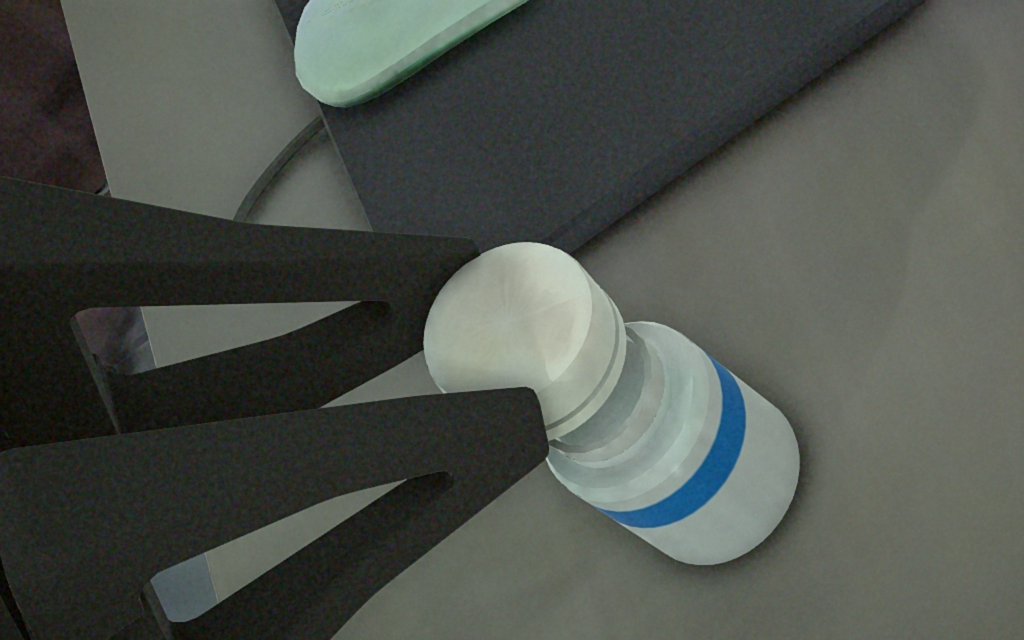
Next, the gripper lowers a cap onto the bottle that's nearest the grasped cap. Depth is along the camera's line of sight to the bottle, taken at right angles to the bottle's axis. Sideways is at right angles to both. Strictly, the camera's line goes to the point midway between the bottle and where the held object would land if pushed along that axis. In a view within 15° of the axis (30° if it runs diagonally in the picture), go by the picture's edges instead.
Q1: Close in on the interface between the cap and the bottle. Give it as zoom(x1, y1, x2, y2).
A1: zoom(350, 220, 720, 590)
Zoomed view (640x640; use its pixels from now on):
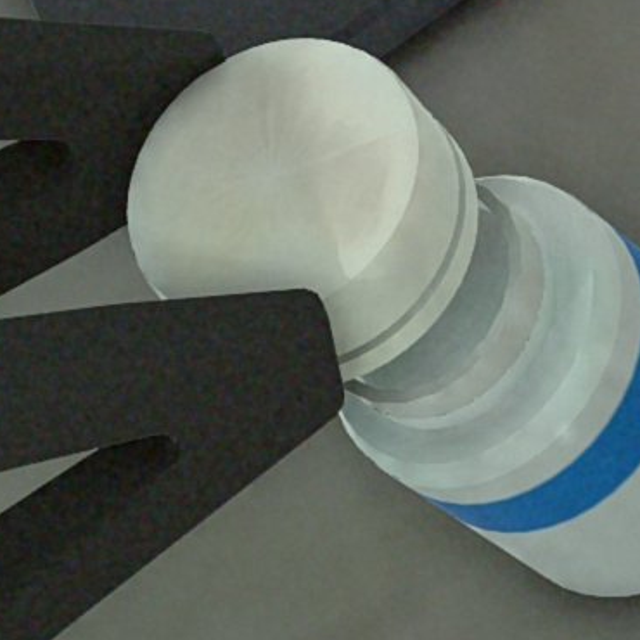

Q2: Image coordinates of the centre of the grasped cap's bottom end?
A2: (327, 241)

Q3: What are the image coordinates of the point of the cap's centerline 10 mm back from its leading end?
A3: (279, 187)

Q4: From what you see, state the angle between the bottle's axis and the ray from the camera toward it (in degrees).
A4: 41 degrees

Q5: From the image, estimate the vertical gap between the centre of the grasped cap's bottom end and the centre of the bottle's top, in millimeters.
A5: 9 mm

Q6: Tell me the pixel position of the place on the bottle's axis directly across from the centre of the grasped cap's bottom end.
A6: (361, 248)

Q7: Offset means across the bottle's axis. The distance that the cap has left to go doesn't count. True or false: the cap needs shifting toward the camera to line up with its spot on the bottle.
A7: True

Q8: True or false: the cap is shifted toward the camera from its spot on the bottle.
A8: False

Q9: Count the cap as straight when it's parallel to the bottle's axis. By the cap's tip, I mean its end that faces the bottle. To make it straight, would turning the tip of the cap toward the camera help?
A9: Yes

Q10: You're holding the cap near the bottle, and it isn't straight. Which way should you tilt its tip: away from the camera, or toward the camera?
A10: toward

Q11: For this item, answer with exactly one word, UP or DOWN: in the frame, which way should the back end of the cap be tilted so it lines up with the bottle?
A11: DOWN

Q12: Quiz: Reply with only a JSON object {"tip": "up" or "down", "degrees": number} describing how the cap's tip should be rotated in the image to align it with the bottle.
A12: {"tip": "up", "degrees": 7}
